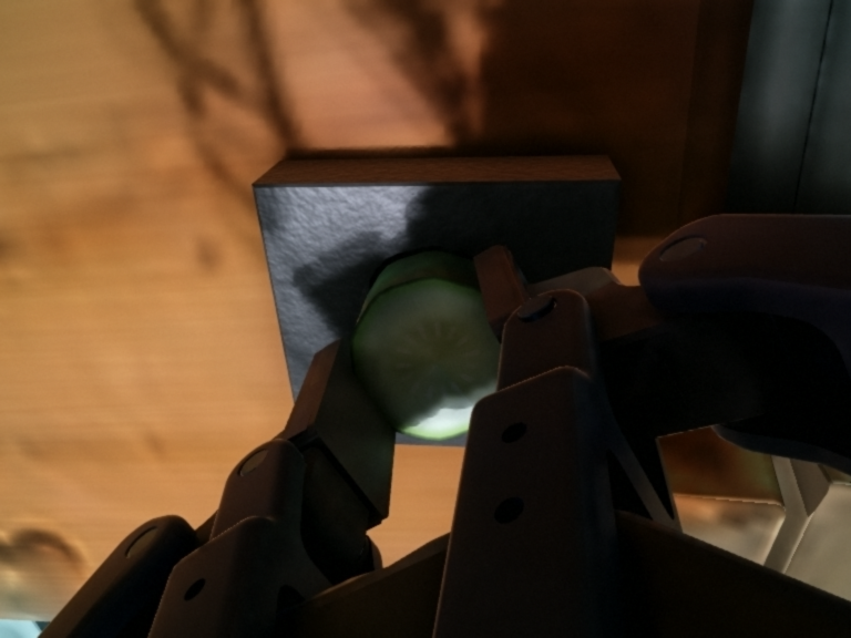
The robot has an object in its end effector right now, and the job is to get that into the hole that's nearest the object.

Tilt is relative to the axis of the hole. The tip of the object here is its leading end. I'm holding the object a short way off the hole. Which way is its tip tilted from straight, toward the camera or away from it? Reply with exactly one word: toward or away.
away
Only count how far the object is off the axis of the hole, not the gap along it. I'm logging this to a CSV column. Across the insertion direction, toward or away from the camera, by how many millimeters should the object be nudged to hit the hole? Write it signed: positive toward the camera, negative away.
-2.9
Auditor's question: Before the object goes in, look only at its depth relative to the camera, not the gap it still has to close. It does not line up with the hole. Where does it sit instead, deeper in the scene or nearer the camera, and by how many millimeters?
Nearer the camera, 2.9 mm
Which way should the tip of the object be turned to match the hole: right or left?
Right
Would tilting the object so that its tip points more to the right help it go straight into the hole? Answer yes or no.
yes
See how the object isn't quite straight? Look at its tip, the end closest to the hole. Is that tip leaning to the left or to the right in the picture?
Left
